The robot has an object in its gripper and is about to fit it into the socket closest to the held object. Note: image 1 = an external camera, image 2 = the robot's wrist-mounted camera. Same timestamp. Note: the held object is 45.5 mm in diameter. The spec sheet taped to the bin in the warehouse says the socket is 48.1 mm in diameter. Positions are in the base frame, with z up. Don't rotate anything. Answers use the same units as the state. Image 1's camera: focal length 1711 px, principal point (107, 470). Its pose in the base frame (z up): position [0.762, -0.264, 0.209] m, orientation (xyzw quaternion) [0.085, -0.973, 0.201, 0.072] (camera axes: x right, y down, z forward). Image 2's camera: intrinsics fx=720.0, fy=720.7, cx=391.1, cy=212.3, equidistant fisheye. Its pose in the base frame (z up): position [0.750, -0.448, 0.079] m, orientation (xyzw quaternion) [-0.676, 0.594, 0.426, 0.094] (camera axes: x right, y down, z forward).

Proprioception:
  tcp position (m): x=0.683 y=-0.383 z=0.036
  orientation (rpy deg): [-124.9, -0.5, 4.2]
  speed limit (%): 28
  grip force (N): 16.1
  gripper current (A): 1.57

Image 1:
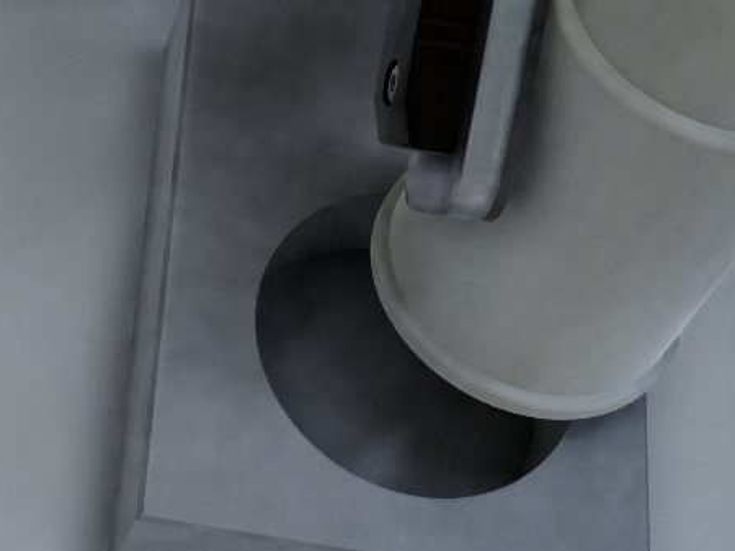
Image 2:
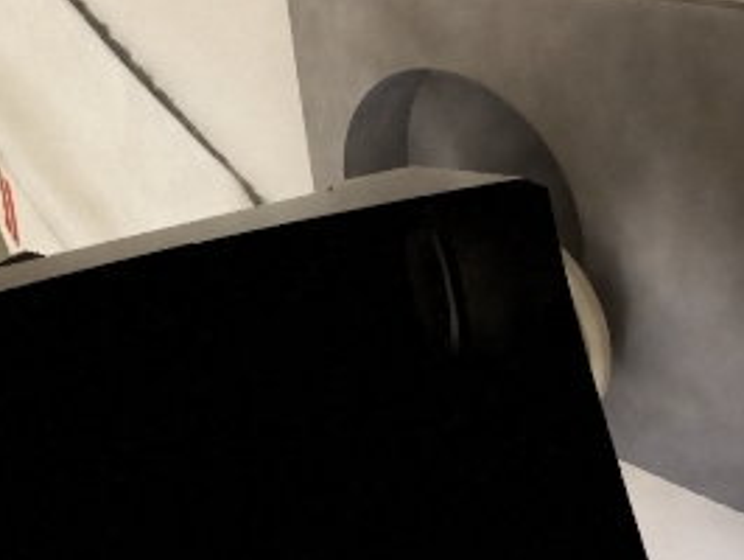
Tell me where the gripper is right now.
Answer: x=0.683 y=-0.383 z=0.036

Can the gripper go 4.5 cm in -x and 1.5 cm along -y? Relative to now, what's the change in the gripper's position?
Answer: x=-0.045 y=-0.015 z=0.000
